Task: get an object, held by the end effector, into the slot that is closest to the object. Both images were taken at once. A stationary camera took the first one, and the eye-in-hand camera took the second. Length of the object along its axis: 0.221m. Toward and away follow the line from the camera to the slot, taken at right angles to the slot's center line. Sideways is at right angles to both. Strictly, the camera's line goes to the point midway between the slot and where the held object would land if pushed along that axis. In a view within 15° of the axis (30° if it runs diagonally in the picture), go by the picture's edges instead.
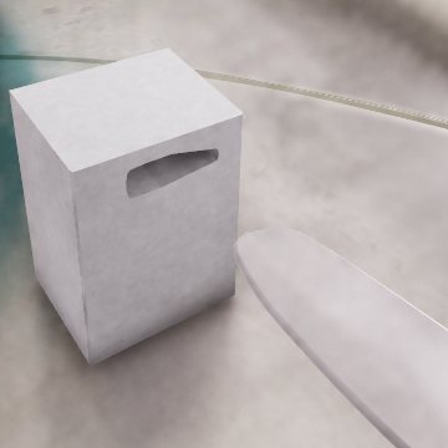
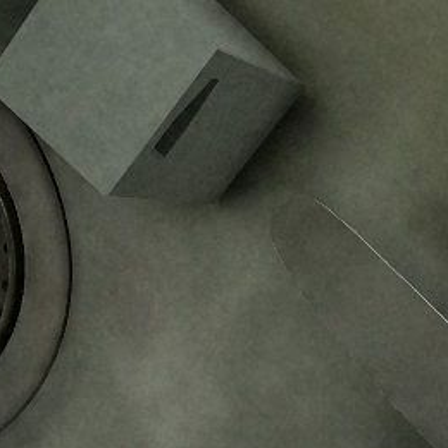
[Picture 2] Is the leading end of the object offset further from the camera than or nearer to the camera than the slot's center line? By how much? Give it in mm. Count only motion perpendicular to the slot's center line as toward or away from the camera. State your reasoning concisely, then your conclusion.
Picture 2: leading end at (276,207), slot at (184,119)
Picture 1: leading end at (248,233), slot at (174,168)
Let g be the gap along the axis, d the offset away from picture 2's camera, and s the offset downward in picture 2
s ≈ 0.1 mm
In picture 2 it looks 21.9 mm out along the axis: 0.93 g + 0.36 d = 21.9
In picture 1 it looks 1.5 mm across the axis (right is positive): -0.7 d - 0.72 s = 1.5
Solving: g = 24.4 mm, d = -2.2 mm
=> 2.2 mm nearer
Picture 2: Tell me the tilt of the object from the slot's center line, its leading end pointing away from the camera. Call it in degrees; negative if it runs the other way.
+11
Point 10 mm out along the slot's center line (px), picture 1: (201,197)
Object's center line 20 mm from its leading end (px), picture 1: (325,291)
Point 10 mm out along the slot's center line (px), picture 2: (223,156)
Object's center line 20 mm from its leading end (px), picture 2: (347,279)
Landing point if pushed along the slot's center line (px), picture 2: (180,116)
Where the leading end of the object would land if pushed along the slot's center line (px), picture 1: (175,157)
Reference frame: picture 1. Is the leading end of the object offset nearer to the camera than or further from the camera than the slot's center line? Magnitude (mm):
1.8 mm nearer
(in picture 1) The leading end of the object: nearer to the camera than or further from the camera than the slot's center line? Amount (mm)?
1.8 mm nearer
